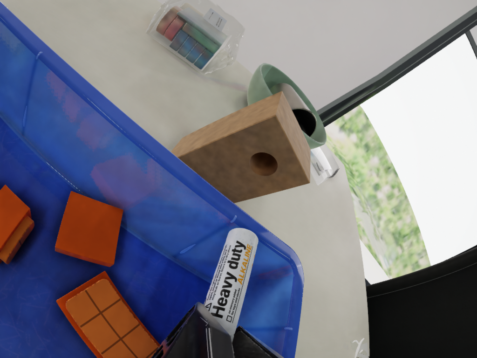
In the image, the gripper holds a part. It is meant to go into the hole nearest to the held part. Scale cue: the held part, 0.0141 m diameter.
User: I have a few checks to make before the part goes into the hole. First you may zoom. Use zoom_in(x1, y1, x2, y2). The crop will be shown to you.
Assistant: zoom_in(130, 118, 370, 358)
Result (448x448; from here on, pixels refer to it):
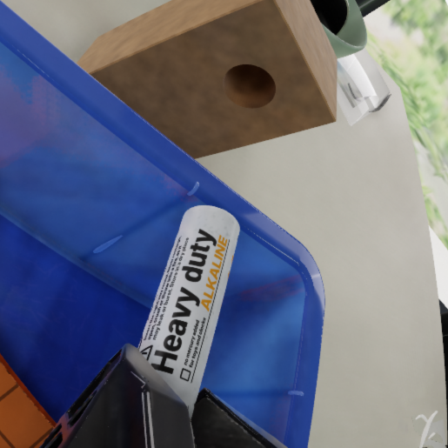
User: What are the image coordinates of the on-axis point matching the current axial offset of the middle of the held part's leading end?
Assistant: (213, 210)
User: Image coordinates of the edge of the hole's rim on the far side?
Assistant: (243, 107)
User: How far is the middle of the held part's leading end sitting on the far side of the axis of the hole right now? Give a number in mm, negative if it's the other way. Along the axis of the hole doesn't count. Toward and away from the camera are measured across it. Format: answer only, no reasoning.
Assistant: 4.7
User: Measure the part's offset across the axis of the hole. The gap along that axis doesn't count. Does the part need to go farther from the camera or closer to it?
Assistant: Closer to the camera, by 4.7 mm.
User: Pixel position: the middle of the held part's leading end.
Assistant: (212, 221)
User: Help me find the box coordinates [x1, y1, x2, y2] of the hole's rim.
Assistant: [222, 64, 275, 108]
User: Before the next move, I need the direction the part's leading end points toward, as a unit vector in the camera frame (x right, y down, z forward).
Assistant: [0.24, -0.63, 0.74]
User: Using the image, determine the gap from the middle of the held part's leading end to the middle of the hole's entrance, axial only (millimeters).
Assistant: 49.5 mm
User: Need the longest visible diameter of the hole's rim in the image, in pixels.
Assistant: 54 px
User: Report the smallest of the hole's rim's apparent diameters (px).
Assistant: 43 px
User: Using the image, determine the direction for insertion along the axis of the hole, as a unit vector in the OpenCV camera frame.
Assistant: [0.24, -0.63, 0.74]
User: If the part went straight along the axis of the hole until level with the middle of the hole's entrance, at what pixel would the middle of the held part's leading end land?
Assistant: (247, 98)
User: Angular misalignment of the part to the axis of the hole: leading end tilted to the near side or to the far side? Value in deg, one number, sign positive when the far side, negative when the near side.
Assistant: -0.2
